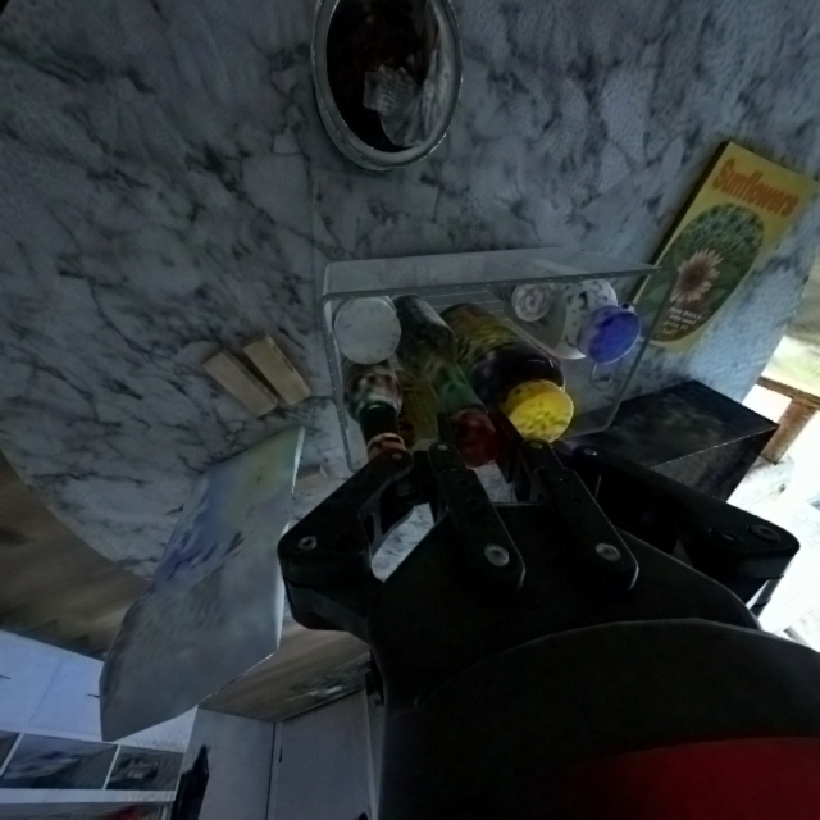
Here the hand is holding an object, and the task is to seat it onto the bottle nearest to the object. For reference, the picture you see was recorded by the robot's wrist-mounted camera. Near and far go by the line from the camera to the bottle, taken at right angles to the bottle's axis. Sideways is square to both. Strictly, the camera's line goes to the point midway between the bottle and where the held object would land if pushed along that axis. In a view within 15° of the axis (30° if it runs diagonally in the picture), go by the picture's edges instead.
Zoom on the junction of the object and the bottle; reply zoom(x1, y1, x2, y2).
zoom(400, 380, 530, 510)
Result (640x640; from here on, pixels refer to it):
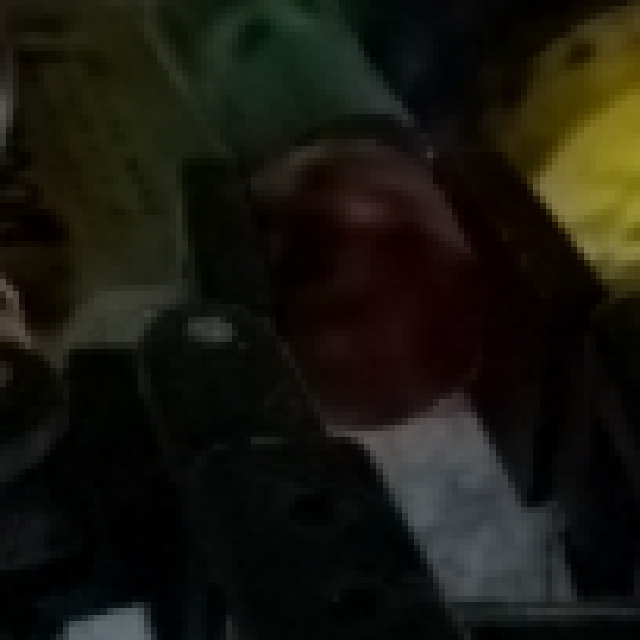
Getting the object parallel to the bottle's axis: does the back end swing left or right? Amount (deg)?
6° right
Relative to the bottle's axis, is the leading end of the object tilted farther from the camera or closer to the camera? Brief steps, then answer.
Leading end at (336, 239)
10 mm back along its center line: (353, 289)
If it were straight, that would be at (371, 299)
The difference has a component of 15.8 px closer to the camera
At about 6.64 px/mm, that's 15.8 / 6.64 = 2.4 mm
Its back end leans asin(2.4 / 10) = 14° that way, so its leading end points farther from the camera
=> farther
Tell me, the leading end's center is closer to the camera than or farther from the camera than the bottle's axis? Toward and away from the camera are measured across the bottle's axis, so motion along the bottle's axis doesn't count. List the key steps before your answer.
Leading end at (336, 239), bottle at (348, 190)
Gap along the axis ≈ 8.9 mm
Pushed straight on, it lands at (307, 191)
Its miss has a component of 20.0 px closer to the camera
Scale that way ≈ 6.39 px/mm
Offset = 20.0 / 6.39 = 3.1 mm
=> closer
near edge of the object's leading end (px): (285, 152)
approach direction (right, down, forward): [-0.22, -0.57, 0.79]
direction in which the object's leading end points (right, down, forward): [-0.01, -0.45, 0.89]
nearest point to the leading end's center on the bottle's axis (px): (378, 238)
